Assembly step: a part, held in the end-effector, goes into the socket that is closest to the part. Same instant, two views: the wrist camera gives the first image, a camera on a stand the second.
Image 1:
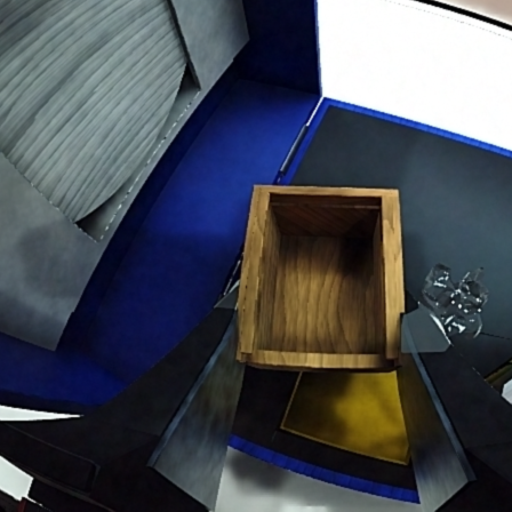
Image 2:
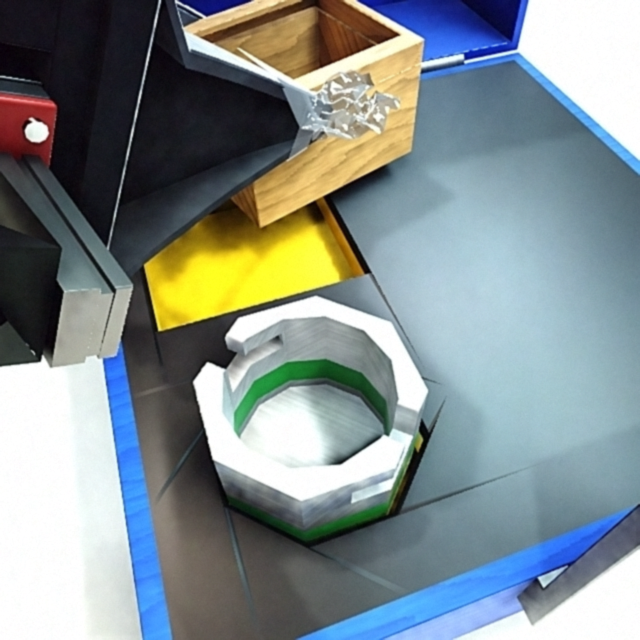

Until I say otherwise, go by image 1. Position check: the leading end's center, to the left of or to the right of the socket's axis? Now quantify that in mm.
left, 15.8 mm
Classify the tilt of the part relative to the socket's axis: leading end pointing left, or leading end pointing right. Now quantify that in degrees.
0°
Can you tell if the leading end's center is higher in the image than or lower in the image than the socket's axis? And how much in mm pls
higher, 29.1 mm
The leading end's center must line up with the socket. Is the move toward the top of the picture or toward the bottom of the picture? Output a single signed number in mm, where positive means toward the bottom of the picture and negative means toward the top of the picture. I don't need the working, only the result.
29.1
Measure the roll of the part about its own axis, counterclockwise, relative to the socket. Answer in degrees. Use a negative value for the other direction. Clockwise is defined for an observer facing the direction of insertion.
17
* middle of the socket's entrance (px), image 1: (366, 380)
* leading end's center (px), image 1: (324, 298)
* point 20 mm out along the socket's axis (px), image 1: (371, 377)
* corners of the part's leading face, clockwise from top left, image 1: (269, 229), (385, 233), (389, 372), (257, 368)
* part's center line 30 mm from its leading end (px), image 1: (321, 273)
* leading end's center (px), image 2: (293, 149)
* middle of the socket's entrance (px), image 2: (241, 237)
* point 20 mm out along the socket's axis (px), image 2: (232, 180)
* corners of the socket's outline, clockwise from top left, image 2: (126, 206), (310, 163), (370, 272), (154, 332)
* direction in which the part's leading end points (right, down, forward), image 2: [0.02, 0.61, 0.79]
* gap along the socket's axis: 7.6 mm
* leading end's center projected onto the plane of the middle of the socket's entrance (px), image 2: (295, 169)
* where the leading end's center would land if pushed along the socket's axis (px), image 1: (325, 303)
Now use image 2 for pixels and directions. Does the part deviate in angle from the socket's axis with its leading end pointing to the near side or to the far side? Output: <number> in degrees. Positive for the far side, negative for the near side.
0
